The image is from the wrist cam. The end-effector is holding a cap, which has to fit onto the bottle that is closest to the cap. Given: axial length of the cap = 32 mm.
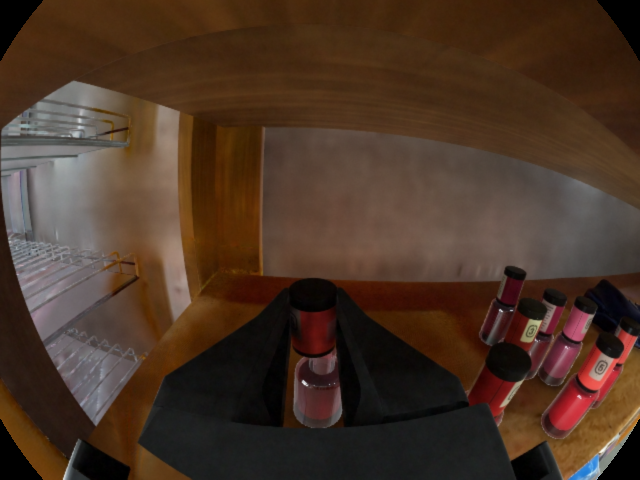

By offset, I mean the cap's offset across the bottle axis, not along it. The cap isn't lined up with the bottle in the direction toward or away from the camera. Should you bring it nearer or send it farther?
Nearer
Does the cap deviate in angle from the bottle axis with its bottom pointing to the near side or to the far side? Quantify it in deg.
2 degrees to the far side
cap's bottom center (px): (313, 343)
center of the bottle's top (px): (323, 350)
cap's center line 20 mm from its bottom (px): (313, 310)
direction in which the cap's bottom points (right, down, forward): [0.00, 0.95, 0.30]
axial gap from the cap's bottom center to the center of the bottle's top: 2.1 mm
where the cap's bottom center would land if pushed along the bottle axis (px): (313, 346)
